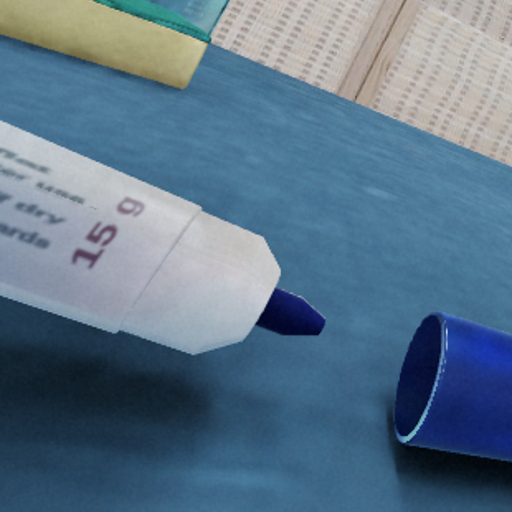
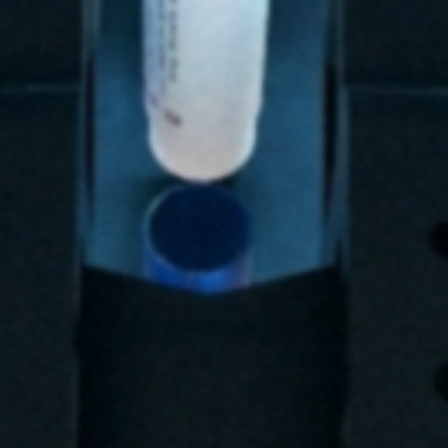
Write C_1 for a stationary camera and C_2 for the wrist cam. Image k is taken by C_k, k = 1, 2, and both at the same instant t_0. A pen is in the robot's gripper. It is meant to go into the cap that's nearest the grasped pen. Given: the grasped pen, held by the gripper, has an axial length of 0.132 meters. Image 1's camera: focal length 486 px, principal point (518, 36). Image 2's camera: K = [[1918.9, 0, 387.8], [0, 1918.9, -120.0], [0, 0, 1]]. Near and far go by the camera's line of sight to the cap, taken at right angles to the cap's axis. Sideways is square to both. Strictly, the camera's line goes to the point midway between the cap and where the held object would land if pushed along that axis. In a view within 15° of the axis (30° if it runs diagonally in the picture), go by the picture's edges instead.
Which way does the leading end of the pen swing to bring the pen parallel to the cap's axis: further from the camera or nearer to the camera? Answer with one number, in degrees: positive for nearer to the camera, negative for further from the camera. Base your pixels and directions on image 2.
6
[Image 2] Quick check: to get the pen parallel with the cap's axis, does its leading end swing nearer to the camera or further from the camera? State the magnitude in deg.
Nearer, 6°
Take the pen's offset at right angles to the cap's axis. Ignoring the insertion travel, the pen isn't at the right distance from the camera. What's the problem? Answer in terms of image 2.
It's too close to the camera.
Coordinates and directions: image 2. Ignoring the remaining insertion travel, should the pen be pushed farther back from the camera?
Yes.
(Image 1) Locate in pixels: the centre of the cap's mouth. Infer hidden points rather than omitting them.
(417, 371)
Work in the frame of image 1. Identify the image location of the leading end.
(321, 327)
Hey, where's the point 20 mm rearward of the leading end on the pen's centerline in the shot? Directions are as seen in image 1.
(163, 266)
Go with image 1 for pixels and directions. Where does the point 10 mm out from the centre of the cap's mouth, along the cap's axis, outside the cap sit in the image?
(347, 354)
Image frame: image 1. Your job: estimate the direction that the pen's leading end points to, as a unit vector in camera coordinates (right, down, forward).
[0.80, 0.53, 0.29]
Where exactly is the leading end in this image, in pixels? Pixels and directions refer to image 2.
(201, 180)
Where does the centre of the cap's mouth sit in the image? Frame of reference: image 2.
(198, 227)
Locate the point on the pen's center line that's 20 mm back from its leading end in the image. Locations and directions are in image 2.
(203, 100)
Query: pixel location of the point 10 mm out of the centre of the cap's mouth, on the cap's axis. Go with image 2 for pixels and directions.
(199, 185)
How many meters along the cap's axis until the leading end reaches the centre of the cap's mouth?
0.0147 m
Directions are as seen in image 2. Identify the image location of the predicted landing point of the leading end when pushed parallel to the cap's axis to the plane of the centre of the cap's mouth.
(199, 242)
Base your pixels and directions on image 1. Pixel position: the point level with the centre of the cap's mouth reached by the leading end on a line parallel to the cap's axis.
(425, 353)
